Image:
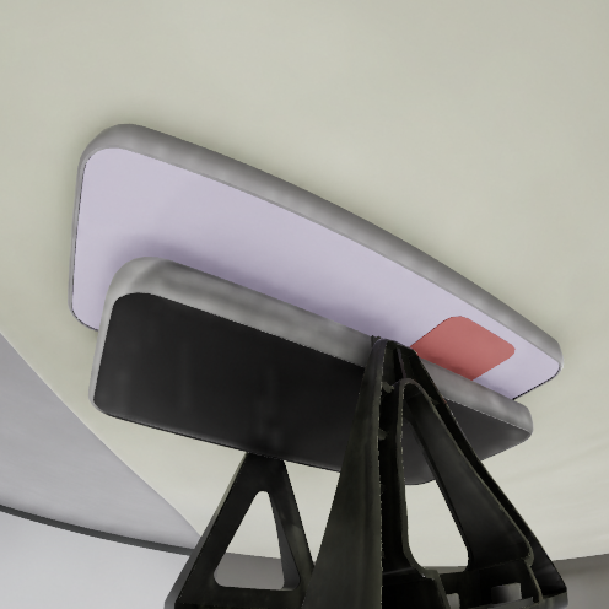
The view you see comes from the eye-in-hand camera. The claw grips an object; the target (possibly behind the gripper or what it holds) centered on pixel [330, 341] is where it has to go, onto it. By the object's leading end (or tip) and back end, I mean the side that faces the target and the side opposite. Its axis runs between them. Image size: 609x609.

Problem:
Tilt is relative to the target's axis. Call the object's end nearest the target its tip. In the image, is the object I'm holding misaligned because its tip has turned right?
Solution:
No
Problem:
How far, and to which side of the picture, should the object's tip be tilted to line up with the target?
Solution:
3° to the right
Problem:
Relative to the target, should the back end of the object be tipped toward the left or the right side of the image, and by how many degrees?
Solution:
Toward the left side, 3 degrees
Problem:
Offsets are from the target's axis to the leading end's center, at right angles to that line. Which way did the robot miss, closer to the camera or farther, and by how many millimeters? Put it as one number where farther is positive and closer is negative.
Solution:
+24.8 mm
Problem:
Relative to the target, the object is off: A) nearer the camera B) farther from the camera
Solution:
B
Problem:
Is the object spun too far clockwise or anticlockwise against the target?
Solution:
clockwise
